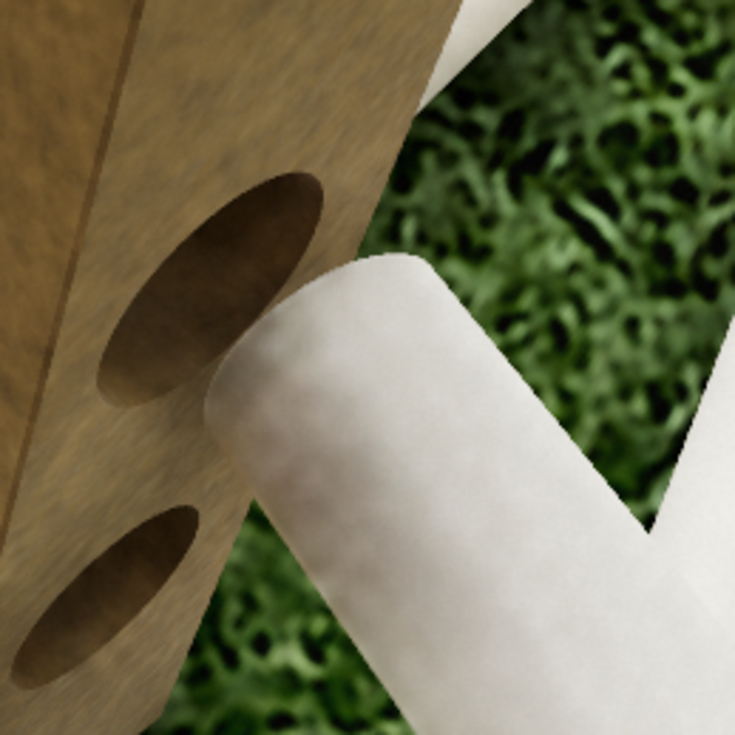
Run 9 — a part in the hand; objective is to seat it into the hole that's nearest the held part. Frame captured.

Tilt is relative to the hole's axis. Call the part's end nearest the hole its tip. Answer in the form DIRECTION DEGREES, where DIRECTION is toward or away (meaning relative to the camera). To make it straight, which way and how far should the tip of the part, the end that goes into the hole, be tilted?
toward 9
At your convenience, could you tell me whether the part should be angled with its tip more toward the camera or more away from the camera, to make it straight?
Toward
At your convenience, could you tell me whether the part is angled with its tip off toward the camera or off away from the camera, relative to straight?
Away
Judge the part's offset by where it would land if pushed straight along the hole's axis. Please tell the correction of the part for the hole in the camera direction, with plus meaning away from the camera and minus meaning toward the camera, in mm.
-20.1 mm
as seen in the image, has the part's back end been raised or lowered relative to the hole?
it's been lowered.
